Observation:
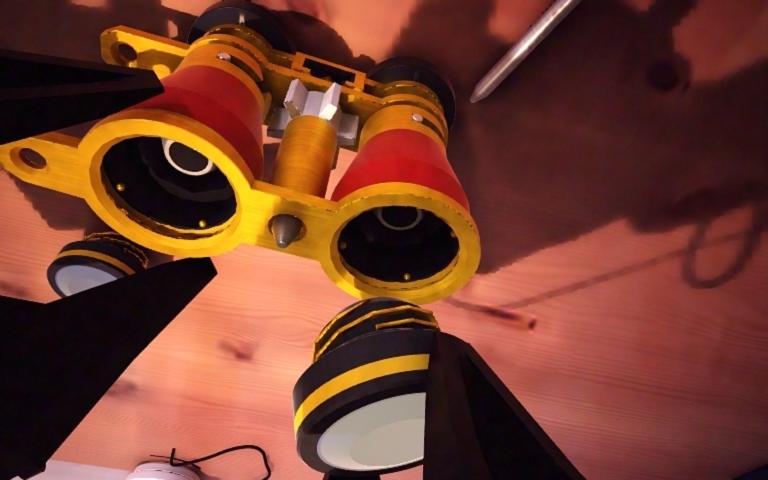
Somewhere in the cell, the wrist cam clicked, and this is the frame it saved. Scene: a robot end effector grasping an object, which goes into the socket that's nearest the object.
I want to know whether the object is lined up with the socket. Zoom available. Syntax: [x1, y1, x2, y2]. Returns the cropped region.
[160, 90, 550, 480]
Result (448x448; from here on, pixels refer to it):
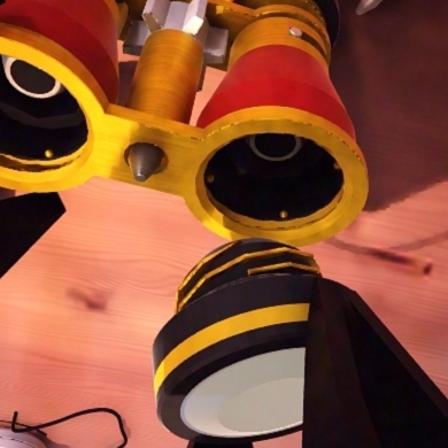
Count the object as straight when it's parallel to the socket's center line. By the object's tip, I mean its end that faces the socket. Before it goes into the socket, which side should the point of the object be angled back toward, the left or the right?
It should be angled back toward the right.
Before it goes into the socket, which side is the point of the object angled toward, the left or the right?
It's angled toward the left.
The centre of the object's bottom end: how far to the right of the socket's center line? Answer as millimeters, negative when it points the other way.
-6.5
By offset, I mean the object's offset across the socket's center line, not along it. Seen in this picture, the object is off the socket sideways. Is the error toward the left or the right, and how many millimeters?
Toward the left, 6.5 mm
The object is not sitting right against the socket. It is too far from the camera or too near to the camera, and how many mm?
Too far from the camera, by 6.4 mm.
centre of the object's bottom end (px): x=243, y=270
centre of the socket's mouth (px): x=273, y=191
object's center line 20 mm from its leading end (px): x=259, y=336
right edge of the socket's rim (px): x=349, y=196
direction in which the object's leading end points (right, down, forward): [-0.21, -0.69, 0.69]
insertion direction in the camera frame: [0.06, -0.70, 0.71]
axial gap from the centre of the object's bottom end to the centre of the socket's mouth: 23.5 mm
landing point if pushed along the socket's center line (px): x=249, y=204
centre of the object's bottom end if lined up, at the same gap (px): x=269, y=257
